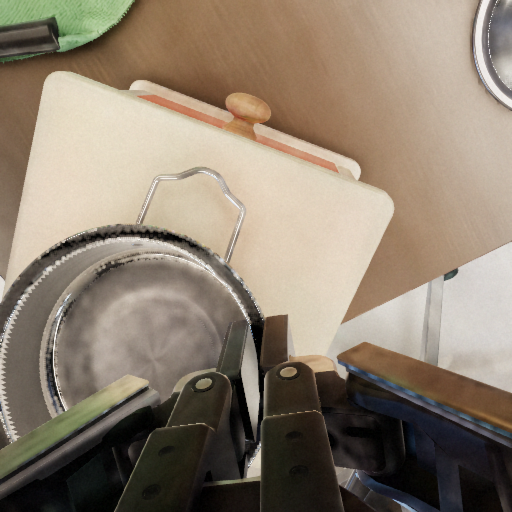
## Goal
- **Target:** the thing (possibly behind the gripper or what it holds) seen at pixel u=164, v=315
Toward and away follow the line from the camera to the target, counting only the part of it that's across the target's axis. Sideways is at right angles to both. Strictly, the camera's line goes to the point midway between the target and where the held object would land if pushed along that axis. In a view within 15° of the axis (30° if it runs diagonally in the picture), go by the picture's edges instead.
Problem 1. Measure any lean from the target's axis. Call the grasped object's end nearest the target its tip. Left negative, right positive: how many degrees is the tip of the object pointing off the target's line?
12°
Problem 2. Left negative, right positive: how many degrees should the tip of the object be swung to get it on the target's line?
-12°
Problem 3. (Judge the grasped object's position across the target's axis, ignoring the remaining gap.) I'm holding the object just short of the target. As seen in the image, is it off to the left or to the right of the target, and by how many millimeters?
To the right, 5.2 mm
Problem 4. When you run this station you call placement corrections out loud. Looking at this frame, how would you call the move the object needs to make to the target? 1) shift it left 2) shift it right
1
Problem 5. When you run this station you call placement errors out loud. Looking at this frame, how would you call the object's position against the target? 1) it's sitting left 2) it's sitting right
2
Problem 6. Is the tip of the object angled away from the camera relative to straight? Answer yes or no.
yes
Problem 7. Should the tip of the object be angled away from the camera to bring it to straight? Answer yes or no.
no
